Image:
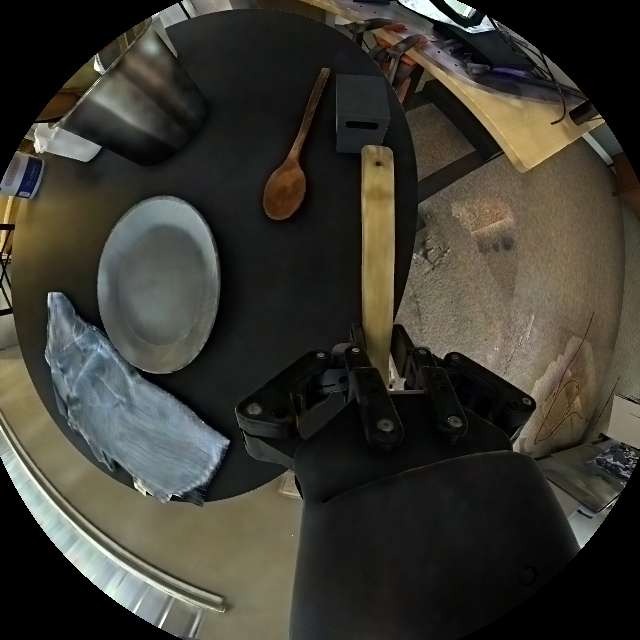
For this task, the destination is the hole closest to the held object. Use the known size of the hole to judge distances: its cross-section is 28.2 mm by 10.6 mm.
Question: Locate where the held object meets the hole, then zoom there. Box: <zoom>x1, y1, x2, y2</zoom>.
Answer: <zoom>250, 80, 430, 260</zoom>
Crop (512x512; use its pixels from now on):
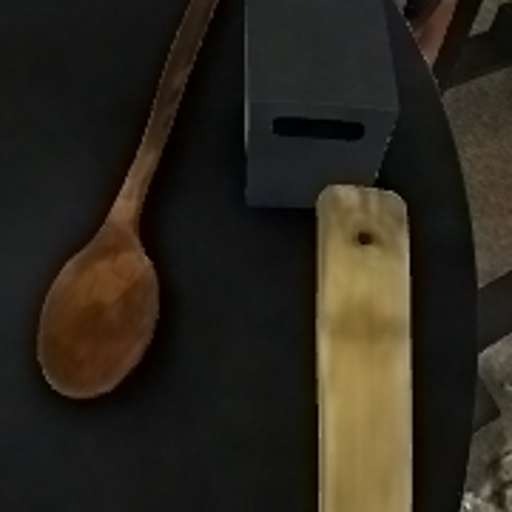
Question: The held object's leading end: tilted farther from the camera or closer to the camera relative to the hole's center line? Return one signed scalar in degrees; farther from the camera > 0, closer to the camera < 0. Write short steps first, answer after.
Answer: Leading end at (361, 191)
50 mm back along its center line: (368, 344)
If it were straight, that would be at (370, 349)
The difference has a component of 4.7 px closer to the camera
At about 1.32 px/mm, that's 4.7 / 1.32 = 3.6 mm
Its rear end leans asin(3.6 / 50) = 4° that way, so its leading end points farther from the camera
Answer: +4
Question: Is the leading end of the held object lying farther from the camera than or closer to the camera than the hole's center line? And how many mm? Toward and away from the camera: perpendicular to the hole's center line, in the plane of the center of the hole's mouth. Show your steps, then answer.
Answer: Leading end at (361, 191), hole at (318, 128)
Gap along the axis ≈ 28.6 mm
Pushed straight in, it lands at (355, 117)
Its miss has a component of 11.1 px closer to the camera
Scale that way ≈ 1.93 px/mm
Offset = 11.1 / 1.93 = 5.8 mm
Answer: closer, 5.8 mm
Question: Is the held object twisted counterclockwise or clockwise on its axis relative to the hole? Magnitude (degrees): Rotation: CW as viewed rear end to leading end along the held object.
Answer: clockwise, 2°
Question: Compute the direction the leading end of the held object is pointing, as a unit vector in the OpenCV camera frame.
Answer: [0.04, -1.00, -0.07]
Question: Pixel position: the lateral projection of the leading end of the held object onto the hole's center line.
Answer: (322, 201)
